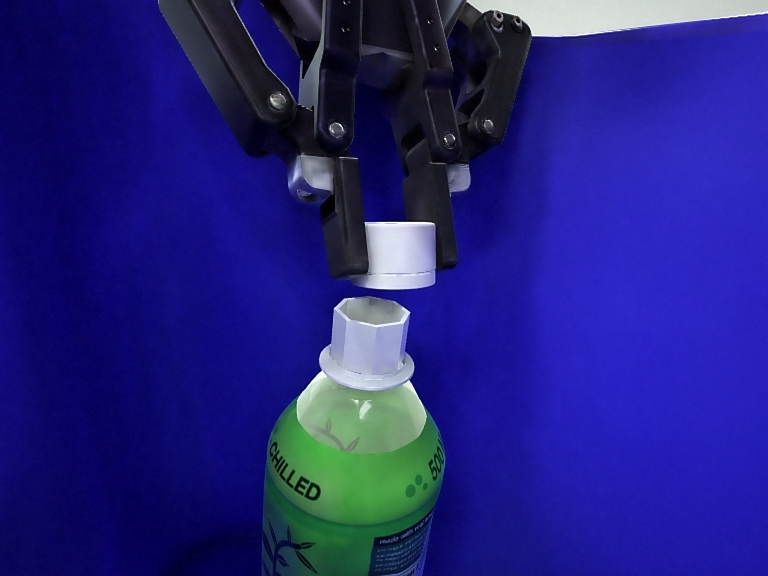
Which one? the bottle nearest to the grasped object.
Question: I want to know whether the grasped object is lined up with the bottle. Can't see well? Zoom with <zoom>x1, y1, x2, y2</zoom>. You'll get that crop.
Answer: <zoom>310, 220, 470, 380</zoom>
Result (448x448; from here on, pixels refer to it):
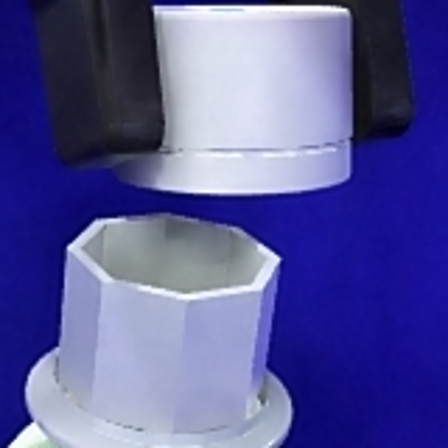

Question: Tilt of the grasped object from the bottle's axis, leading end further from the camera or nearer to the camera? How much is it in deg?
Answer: nearer, 10 degrees

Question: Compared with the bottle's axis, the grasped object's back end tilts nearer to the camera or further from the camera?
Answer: further

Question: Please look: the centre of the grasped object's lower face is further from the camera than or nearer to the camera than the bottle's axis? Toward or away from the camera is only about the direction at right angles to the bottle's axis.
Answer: further
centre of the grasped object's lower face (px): (231,174)
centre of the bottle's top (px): (175,253)
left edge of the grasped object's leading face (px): (113,174)
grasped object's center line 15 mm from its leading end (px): (231,55)
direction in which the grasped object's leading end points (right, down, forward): [0.00, 0.99, 0.17]
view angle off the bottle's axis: 67 degrees
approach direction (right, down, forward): [-0.11, 0.93, 0.34]
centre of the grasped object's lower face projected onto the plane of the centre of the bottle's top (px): (226,213)
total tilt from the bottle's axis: 12 degrees
